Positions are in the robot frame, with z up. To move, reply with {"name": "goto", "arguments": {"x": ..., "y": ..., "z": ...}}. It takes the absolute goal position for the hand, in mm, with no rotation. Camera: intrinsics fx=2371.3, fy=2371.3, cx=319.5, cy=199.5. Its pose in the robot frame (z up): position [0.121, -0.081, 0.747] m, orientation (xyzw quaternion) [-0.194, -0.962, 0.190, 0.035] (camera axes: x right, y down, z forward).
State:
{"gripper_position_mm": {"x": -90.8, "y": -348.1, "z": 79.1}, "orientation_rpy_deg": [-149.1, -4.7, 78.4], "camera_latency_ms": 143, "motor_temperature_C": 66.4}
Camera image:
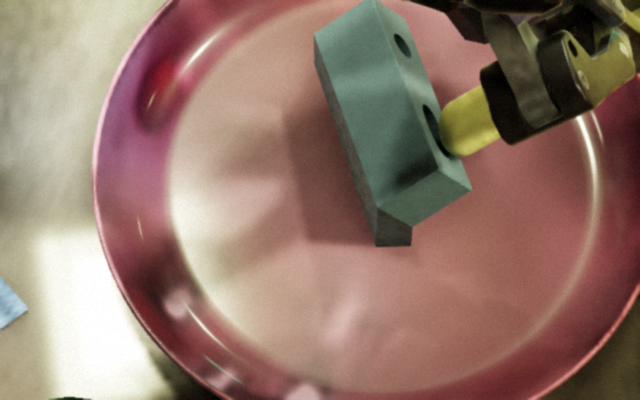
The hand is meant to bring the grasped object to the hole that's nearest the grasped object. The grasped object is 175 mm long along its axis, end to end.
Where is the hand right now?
{"x": -90.8, "y": -348.1, "z": 79.1}
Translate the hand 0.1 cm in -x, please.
{"name": "goto", "arguments": {"x": -91.8, "y": -348.1, "z": 79.1}}
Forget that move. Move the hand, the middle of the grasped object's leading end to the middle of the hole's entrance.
{"name": "goto", "arguments": {"x": -90.5, "y": -351.6, "z": 78.2}}
